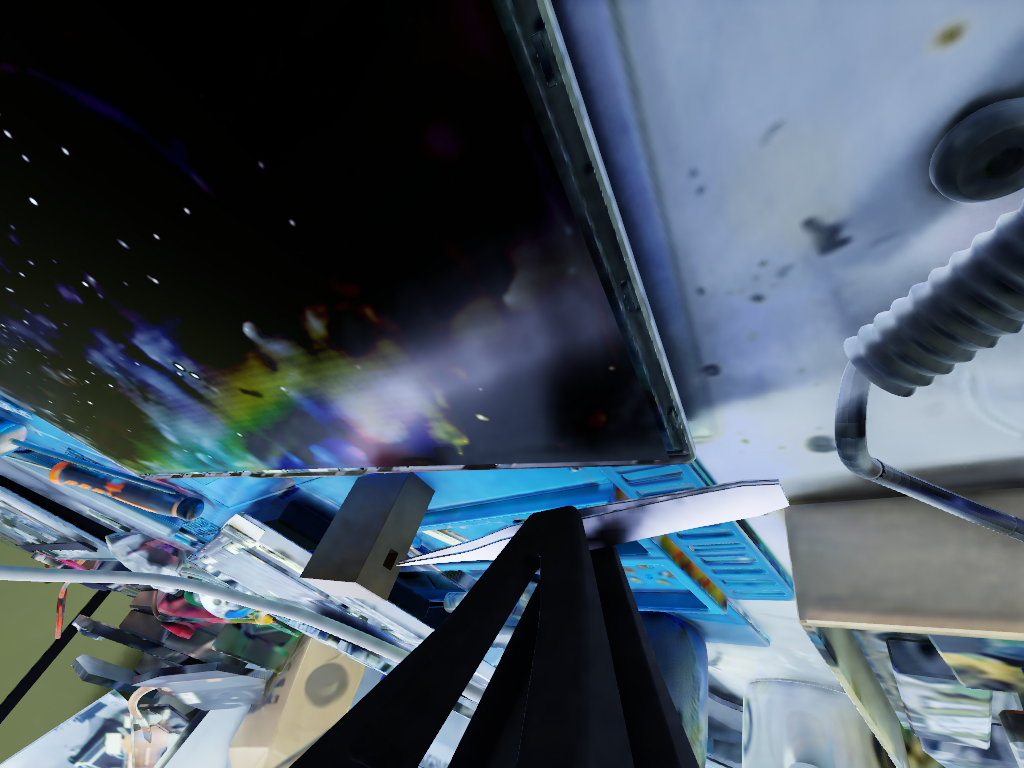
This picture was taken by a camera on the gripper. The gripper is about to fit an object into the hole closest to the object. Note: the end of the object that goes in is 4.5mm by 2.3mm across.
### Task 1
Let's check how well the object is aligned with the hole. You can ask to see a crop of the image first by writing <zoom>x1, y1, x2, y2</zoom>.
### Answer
<zoom>370, 500, 470, 600</zoom>
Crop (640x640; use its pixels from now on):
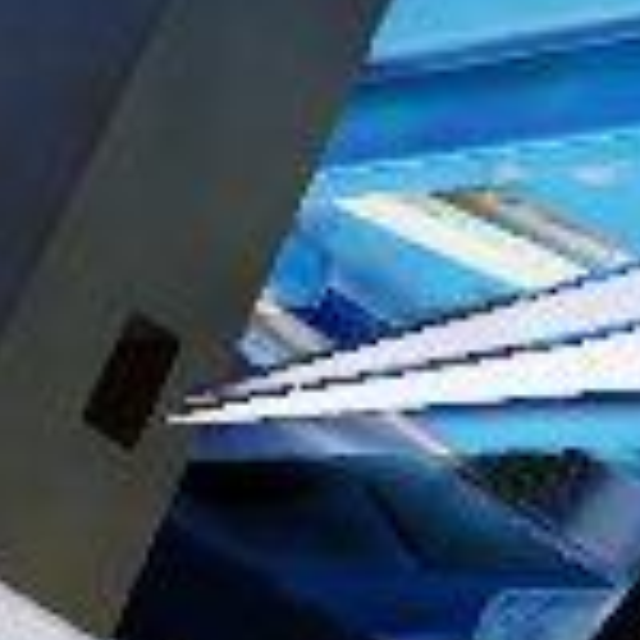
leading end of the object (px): (184, 405)
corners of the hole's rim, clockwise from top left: (133, 306), (183, 342), (132, 454), (80, 419)
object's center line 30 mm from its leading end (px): (569, 333)
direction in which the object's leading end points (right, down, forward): [-0.77, 0.34, 0.54]
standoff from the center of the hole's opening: 3.6 mm
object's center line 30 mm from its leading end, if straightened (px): (587, 424)

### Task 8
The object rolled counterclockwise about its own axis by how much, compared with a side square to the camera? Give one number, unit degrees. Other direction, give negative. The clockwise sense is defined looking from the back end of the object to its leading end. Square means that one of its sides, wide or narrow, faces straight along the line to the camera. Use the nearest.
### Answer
36

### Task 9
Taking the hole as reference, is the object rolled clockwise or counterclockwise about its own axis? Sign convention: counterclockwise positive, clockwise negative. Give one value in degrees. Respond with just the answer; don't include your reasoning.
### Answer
-21

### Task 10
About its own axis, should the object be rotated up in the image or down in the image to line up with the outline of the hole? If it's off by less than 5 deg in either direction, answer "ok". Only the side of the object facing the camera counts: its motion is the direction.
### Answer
down

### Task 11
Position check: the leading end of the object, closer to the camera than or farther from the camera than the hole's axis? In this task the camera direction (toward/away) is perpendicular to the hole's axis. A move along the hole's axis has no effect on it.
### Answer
farther

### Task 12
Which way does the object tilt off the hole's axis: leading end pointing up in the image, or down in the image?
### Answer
down

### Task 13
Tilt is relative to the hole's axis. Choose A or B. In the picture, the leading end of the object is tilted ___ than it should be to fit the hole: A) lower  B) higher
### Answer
A

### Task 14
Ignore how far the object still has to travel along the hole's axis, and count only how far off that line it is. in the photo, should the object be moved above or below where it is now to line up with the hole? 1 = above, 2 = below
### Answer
1
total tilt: 8 deg
